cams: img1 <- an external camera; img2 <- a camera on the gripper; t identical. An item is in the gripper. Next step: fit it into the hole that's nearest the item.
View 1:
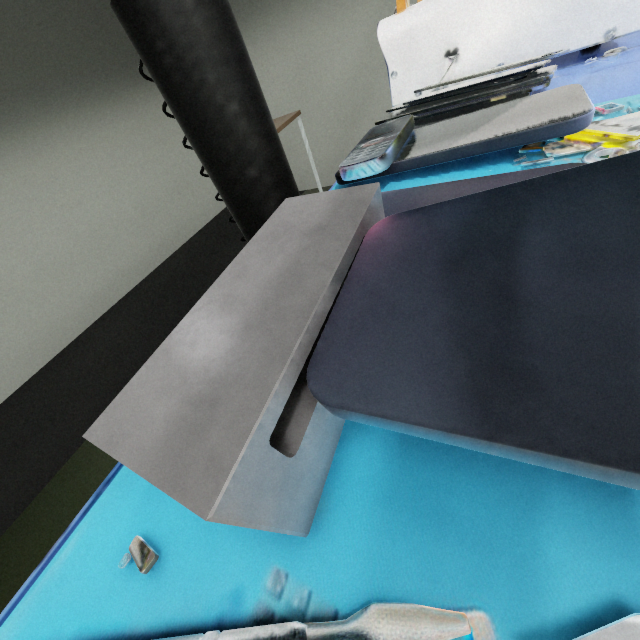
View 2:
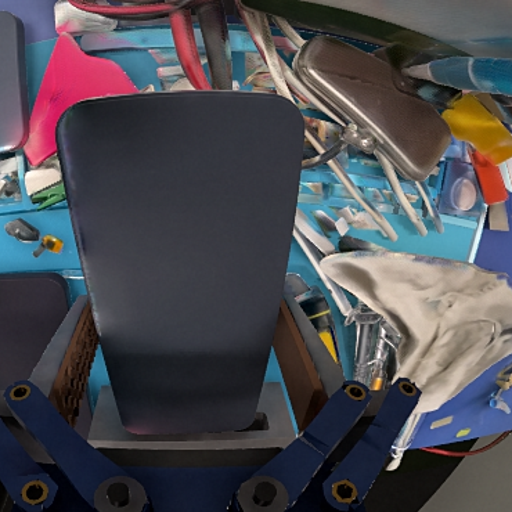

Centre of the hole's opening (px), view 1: [336, 326]
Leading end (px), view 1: [346, 297]
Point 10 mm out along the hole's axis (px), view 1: [366, 329]
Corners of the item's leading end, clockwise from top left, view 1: [367, 226], [375, 248], [318, 395], [299, 377]
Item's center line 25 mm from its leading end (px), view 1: [429, 291]
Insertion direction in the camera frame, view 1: [-0.87, -0.08, 0.48]
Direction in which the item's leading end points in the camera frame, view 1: [-0.81, 0.02, 0.58]
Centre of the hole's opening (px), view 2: [202, 423]
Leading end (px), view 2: [188, 426]
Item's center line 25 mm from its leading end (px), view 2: [187, 401]
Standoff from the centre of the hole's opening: 1.8 mm
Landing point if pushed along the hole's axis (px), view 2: [188, 428]
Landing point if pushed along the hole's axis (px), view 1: [341, 297]

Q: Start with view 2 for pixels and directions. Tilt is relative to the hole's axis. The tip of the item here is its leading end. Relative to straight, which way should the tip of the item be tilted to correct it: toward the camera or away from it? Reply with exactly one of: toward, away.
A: toward

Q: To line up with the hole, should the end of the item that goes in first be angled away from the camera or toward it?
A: toward

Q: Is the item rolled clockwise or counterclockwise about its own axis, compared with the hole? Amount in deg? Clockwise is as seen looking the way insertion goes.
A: 1° counterclockwise

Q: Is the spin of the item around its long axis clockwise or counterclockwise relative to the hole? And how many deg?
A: 1° counterclockwise

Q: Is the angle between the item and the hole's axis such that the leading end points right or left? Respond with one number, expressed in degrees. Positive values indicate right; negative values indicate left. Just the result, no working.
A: 0

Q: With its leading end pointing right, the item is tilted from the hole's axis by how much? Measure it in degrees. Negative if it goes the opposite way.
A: 0

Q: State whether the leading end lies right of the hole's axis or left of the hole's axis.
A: Left

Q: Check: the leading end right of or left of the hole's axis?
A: Left

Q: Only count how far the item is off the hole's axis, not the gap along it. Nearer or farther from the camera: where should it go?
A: farther

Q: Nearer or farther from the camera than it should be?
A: nearer

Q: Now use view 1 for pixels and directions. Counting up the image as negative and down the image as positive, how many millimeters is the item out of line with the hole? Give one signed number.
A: -9.2 mm

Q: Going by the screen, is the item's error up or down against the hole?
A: The error is up on the screen.
